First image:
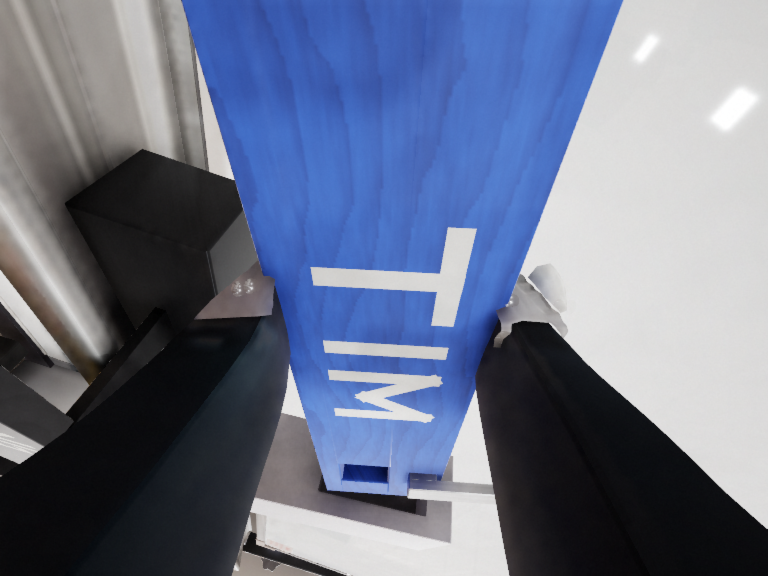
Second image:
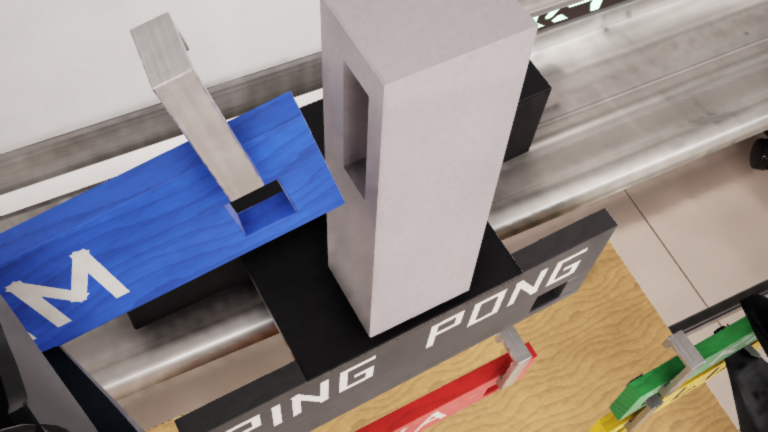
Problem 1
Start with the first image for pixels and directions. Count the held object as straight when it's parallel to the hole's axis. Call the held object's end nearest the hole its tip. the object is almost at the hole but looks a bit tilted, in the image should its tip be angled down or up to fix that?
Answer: its tip should be angled up.
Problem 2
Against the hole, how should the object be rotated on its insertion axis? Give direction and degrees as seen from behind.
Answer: Clockwise 5°
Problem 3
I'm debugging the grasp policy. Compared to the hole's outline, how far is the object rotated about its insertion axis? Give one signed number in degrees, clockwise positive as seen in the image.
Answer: -5°
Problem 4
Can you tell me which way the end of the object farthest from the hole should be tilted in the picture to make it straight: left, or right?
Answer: Right
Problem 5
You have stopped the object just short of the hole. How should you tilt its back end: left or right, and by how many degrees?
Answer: Right, 13°
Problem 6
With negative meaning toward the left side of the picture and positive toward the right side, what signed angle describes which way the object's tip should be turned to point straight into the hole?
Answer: -13°
